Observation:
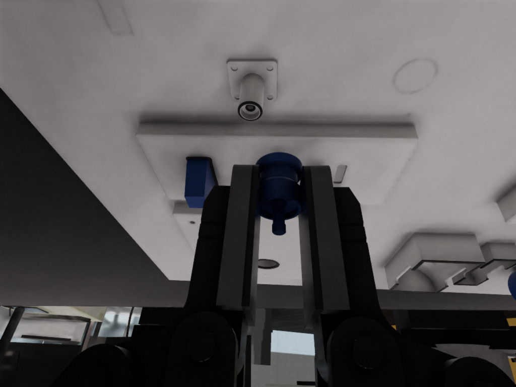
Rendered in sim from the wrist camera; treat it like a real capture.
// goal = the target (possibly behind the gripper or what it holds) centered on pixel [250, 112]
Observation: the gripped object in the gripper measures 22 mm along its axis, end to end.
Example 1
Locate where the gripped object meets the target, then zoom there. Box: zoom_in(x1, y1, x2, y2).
zoom_in(200, 40, 420, 260)
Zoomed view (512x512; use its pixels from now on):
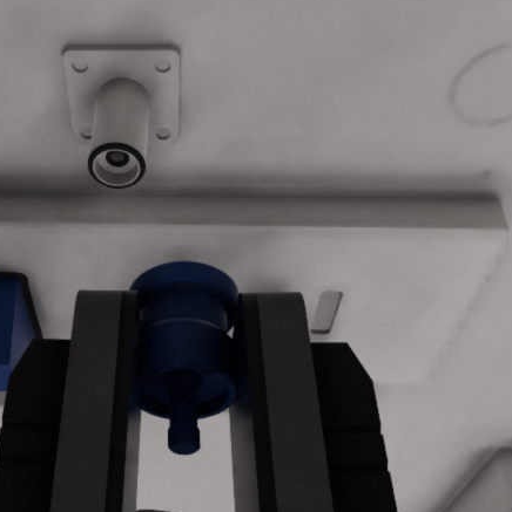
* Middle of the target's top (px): (116, 168)
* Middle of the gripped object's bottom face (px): (183, 295)
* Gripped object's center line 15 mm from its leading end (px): (183, 394)
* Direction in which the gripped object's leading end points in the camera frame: [0.04, -0.83, 0.56]
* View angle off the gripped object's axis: 51 deg
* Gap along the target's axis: 21.4 mm
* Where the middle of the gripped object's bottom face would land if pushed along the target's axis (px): (185, 181)
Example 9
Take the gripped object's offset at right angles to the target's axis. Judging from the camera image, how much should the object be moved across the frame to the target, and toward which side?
10.2 mm toward the left
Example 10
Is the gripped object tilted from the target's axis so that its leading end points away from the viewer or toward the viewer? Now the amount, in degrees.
0 deg
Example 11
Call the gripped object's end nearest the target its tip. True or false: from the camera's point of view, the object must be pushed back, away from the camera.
False
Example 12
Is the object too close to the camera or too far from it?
Too far
